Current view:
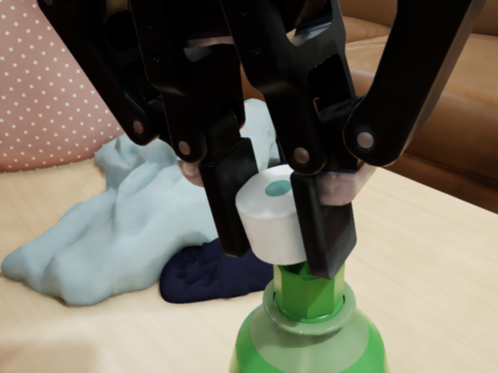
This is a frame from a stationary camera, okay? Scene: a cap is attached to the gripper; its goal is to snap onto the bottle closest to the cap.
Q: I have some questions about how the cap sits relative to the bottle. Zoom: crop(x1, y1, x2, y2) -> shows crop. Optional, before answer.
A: crop(200, 140, 360, 300)
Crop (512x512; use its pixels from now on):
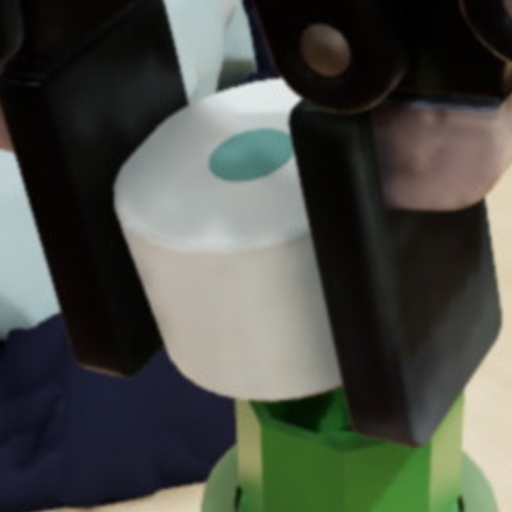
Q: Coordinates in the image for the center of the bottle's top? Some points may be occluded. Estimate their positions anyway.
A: x=348, y=374
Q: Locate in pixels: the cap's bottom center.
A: x=297, y=307
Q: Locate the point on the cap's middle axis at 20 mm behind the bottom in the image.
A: x=252, y=159
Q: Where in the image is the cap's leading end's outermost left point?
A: x=165, y=329
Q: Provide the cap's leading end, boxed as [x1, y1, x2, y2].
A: [165, 222, 434, 404]
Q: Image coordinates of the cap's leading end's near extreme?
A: x=298, y=403
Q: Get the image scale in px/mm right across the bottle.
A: 9.3
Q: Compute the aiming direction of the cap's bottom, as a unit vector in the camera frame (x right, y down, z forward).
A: [0.28, 0.81, 0.52]
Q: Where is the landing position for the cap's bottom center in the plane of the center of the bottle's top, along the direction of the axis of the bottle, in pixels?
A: x=298, y=350
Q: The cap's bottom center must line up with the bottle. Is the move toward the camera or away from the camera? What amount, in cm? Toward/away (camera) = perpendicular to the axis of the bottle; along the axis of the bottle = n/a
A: toward, 0.42 cm
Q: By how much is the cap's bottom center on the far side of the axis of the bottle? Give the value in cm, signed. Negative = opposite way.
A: 0.42
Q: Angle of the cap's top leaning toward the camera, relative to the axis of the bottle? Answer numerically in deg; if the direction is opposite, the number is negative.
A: 3
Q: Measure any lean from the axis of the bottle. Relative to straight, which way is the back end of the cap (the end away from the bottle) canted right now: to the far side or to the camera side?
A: Camera side
